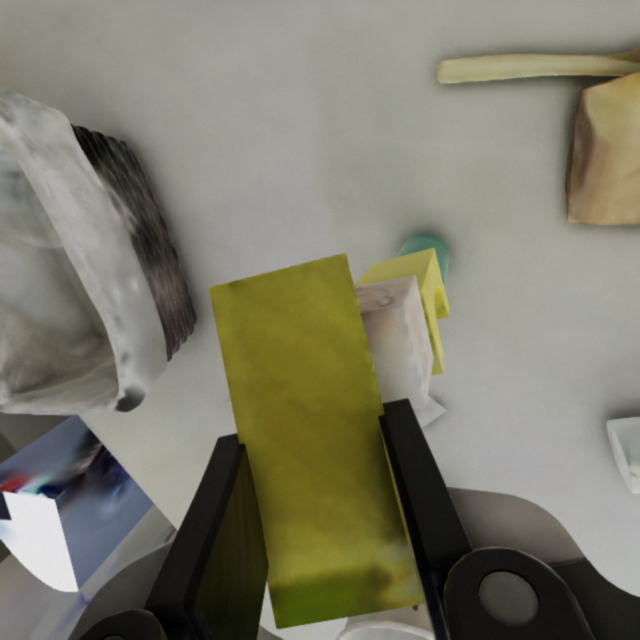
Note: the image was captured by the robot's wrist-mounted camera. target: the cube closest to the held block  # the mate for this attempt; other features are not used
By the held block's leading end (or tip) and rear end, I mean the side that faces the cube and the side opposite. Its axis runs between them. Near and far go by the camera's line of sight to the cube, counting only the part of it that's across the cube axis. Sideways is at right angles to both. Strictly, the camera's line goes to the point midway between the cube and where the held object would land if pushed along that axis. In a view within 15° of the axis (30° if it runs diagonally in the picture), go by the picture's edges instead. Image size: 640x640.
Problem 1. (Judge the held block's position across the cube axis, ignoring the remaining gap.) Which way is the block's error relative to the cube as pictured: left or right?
Left
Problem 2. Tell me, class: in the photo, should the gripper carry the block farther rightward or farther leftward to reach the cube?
It should carry it farther rightward.
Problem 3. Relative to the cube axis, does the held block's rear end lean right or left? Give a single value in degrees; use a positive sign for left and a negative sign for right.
-15
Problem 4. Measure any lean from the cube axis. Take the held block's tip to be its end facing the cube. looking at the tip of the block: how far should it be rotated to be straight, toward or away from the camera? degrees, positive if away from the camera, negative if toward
-11°
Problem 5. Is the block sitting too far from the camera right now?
Yes
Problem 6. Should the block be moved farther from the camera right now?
No
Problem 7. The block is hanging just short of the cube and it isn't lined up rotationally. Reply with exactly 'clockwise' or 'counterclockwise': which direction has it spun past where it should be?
clockwise
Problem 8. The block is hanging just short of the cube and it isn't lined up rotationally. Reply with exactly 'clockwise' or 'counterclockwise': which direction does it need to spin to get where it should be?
counterclockwise
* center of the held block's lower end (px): (313, 395)
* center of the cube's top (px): (360, 365)
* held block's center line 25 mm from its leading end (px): (310, 470)
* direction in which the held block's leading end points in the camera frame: [0.00, -0.33, 0.94]
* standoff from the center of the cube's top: 16 mm
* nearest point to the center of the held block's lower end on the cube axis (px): (343, 399)
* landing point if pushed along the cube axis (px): (334, 362)
